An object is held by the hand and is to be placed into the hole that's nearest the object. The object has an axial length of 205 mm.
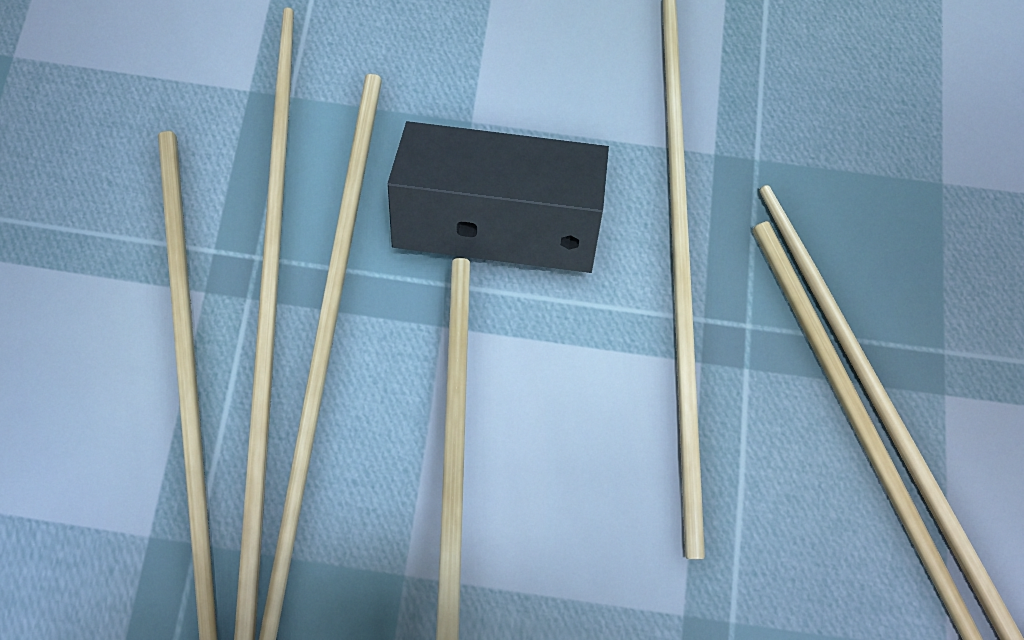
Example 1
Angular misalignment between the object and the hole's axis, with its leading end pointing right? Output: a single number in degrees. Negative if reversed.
-7.3
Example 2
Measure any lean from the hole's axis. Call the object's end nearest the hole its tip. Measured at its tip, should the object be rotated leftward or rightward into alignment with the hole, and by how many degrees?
Rightward, 7.3°
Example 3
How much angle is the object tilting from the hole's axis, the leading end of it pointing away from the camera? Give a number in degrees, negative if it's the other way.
+1.5
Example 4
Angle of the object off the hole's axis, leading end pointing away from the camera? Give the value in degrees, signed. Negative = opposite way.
+1.5
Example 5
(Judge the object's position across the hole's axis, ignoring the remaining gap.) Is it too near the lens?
No
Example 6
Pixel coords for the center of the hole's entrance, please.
(466, 229)
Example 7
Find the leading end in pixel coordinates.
(461, 263)
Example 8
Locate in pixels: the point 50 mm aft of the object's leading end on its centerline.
(455, 408)
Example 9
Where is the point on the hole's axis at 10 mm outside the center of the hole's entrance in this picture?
(461, 254)
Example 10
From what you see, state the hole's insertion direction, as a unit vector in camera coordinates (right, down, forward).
[0.12, -0.77, 0.63]
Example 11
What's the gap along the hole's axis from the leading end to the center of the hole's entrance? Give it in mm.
7.6 mm
